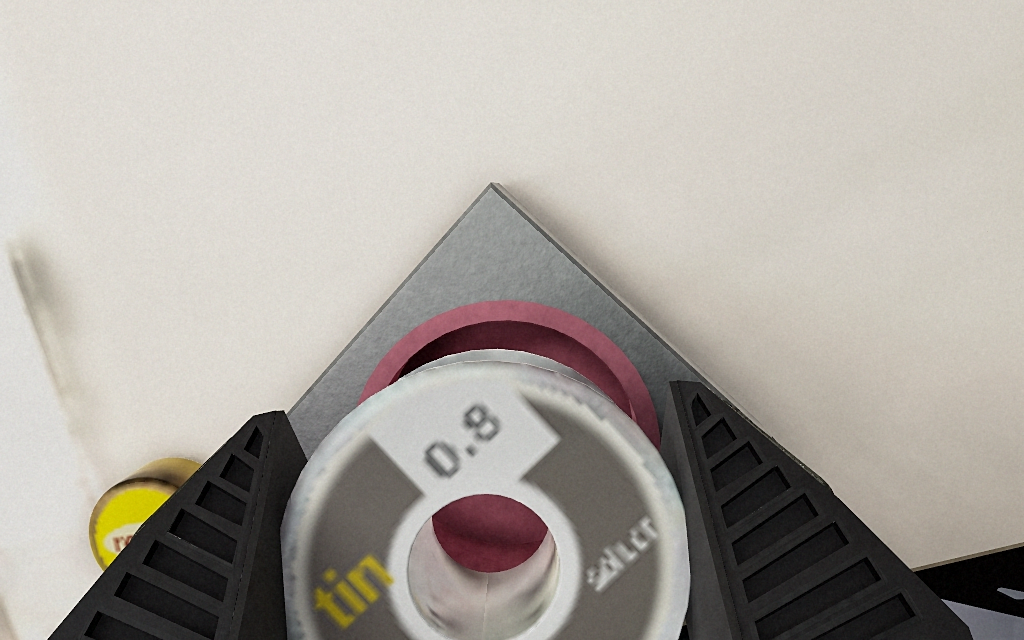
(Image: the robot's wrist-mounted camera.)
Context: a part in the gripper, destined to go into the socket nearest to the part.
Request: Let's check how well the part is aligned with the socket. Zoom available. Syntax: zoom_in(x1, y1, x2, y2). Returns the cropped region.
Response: zoom_in(270, 60, 850, 640)
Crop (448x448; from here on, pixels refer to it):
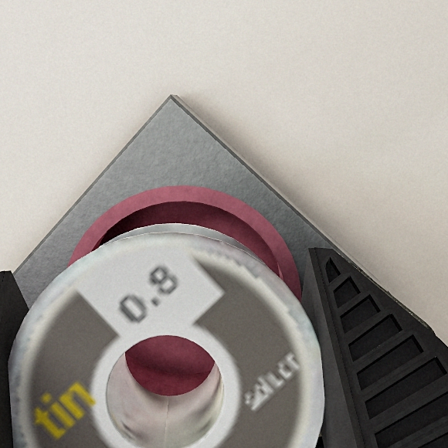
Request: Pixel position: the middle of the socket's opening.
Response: [180, 304]
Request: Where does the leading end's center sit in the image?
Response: [170, 349]
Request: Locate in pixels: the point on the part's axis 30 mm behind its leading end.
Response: [168, 393]
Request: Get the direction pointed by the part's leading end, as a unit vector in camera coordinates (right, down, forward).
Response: [-0.01, -0.01, 1.00]
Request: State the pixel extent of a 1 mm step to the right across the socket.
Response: 3.6
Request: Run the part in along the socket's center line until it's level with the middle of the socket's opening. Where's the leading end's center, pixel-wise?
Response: [179, 304]
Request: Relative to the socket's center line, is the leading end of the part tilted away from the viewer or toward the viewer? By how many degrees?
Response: Away, 9°
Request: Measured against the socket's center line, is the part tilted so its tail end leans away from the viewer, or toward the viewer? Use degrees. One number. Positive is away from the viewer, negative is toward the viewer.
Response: -9
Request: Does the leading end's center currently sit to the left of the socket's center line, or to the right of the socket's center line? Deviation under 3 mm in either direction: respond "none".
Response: none
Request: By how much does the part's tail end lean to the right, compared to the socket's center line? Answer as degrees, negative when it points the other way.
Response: 2
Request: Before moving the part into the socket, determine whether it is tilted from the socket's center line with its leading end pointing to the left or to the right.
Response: Left
